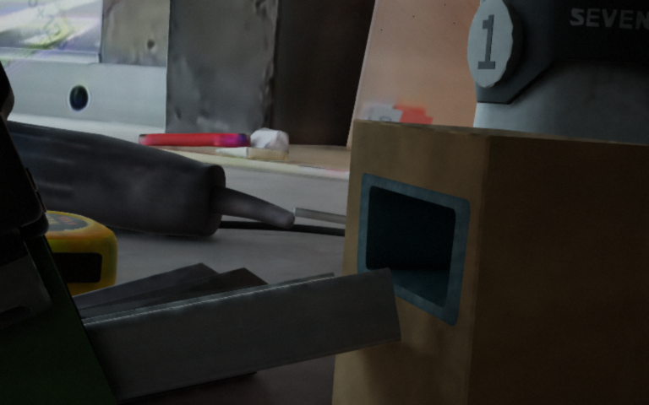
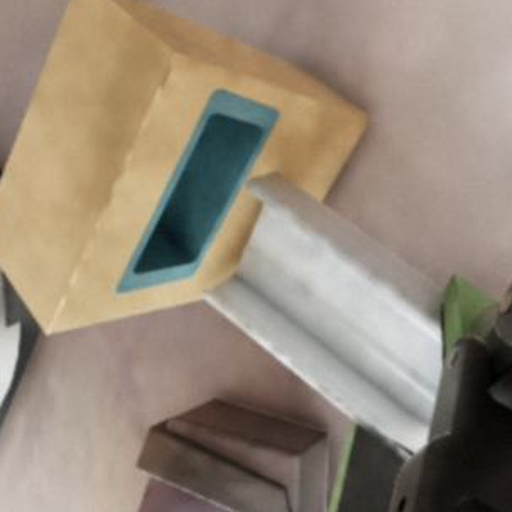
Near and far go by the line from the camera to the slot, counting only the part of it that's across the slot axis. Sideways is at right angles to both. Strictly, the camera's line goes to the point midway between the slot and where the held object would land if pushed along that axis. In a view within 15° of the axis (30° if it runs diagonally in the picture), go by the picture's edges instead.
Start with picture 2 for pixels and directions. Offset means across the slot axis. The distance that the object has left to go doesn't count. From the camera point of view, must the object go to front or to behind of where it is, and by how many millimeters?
To front, 20 mm
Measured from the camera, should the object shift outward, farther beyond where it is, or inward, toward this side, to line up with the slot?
Inward
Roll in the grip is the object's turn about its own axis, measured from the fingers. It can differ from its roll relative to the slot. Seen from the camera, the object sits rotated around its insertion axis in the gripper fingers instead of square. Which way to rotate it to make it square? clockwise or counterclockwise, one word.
clockwise
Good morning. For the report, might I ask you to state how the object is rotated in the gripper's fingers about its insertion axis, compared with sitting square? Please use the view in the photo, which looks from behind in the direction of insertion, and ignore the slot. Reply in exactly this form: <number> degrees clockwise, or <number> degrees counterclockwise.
11.2 degrees counterclockwise
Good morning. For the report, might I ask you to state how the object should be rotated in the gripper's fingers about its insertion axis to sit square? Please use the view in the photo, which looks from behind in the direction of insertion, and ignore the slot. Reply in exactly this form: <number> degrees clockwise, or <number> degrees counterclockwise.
11.2 degrees clockwise
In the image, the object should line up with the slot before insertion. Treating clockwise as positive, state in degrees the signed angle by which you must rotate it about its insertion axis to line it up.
+11.5°
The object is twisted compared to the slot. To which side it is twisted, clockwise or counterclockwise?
Counterclockwise
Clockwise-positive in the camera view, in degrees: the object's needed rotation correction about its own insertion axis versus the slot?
11.5°
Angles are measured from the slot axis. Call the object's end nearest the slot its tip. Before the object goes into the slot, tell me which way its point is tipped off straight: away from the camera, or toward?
Toward
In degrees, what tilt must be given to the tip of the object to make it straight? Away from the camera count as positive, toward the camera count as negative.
+9.9°
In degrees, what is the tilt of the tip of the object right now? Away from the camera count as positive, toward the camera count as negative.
-9.9°
